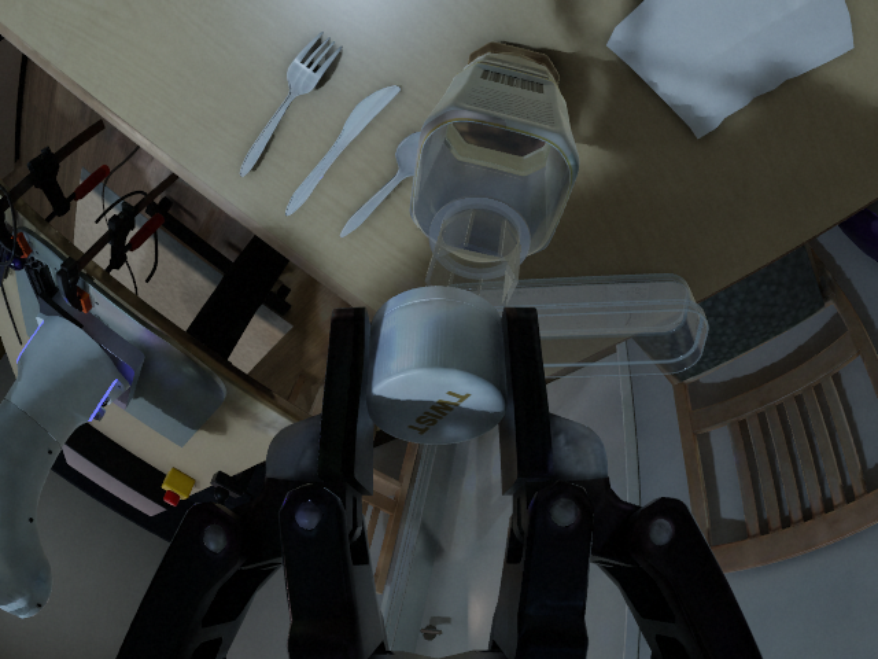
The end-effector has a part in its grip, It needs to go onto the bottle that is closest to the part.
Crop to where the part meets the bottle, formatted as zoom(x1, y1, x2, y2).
zoom(280, 150, 620, 490)
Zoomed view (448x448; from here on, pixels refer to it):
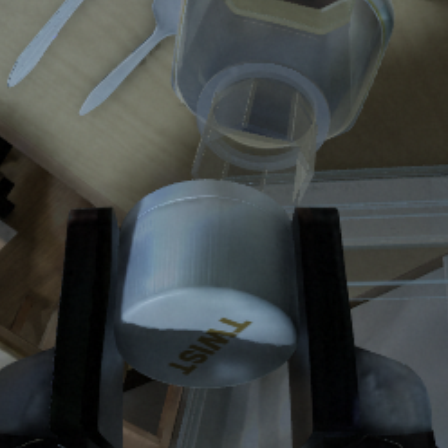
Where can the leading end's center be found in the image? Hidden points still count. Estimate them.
(205, 245)
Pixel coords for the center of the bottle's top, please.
(251, 173)
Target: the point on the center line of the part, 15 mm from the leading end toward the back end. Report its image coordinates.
(204, 313)
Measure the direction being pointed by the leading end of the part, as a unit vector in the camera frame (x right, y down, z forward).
[0.01, -0.73, 0.68]
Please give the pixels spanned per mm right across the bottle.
4.7
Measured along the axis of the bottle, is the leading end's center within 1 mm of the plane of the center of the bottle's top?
no
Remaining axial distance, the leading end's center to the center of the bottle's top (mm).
24.9 mm
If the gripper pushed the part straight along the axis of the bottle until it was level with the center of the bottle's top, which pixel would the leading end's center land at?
(228, 158)
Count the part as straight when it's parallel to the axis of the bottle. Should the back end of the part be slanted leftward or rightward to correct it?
It should be slanted leftward.
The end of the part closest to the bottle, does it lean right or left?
It leans left.
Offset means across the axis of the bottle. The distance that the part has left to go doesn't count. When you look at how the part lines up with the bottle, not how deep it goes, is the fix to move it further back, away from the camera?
Yes
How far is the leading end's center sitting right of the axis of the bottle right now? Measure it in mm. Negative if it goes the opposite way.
-5.5
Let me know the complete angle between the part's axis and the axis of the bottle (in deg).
10
